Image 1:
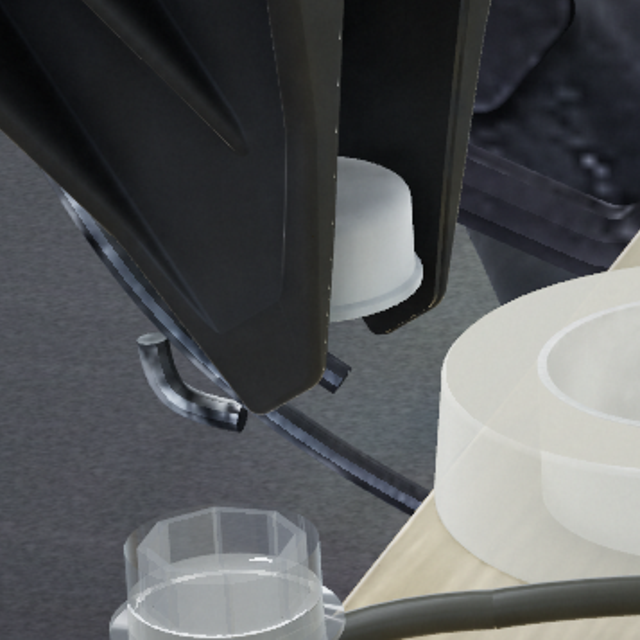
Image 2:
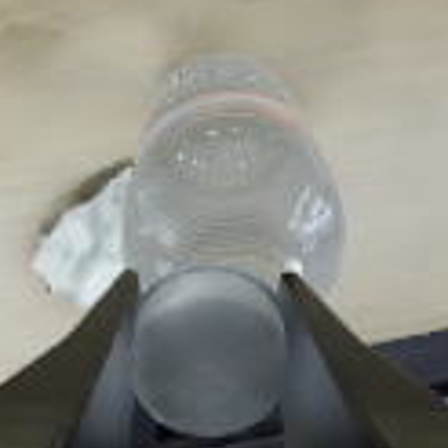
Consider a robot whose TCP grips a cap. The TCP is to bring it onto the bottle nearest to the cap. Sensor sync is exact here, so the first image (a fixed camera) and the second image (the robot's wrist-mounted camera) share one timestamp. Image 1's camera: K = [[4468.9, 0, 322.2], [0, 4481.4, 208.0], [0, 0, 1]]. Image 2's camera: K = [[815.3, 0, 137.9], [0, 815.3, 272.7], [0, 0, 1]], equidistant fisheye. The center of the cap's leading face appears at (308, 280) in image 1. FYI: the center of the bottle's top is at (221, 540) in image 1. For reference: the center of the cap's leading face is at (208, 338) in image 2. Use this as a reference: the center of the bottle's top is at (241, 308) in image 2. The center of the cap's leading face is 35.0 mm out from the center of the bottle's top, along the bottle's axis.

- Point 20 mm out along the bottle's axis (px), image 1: (211, 397)
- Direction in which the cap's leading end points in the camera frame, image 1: [0.04, 0.93, 0.36]
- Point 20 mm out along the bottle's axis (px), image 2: (245, 352)
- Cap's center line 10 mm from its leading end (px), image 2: (209, 365)
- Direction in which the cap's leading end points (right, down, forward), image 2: [0.07, -0.37, 0.93]
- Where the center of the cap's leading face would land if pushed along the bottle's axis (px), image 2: (207, 262)
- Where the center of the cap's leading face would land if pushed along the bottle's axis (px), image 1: (323, 534)
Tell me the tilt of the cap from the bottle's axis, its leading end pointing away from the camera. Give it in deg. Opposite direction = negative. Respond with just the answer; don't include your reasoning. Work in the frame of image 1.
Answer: 0.8
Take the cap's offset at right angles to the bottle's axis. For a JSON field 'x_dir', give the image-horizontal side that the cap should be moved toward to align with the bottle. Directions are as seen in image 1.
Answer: left
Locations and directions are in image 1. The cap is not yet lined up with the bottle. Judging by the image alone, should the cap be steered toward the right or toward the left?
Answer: Toward the left
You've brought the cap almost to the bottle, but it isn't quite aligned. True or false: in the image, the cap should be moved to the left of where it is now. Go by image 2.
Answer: False
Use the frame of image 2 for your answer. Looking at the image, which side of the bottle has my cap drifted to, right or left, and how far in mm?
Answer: Left, 6.7 mm
